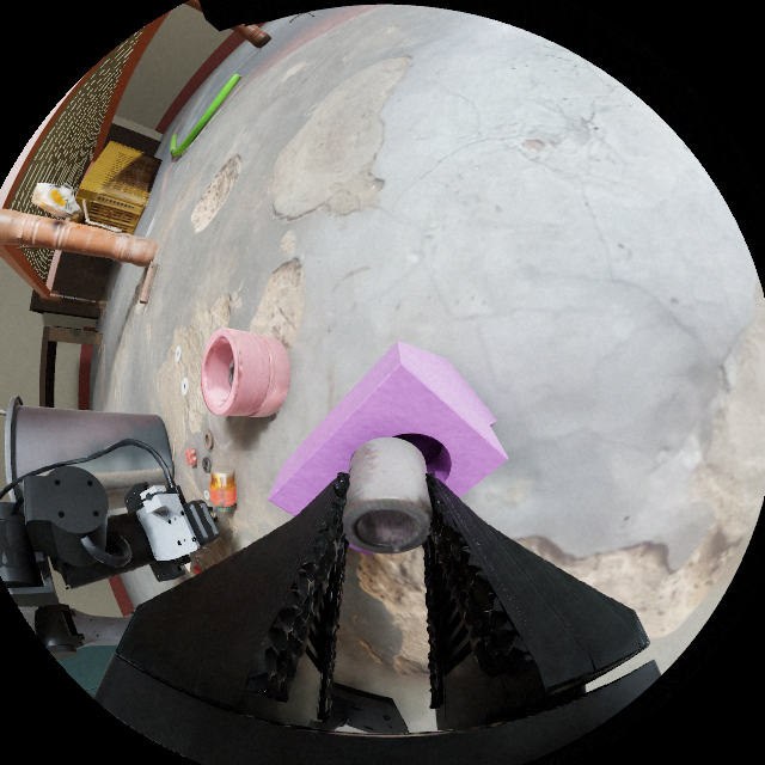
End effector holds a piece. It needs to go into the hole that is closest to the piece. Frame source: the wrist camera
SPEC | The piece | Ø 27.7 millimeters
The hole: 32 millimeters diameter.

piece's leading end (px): (387, 467)
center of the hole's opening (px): (409, 469)
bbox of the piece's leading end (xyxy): [349, 436, 425, 493]
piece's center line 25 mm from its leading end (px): (387, 519)
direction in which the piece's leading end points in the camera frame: [0.01, -0.40, 0.92]
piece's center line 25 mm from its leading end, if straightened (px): (387, 518)
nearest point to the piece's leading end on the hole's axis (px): (409, 470)
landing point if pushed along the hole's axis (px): (387, 465)

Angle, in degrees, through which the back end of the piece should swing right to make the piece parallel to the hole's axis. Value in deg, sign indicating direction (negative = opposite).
0

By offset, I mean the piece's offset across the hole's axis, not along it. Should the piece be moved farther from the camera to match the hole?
Yes
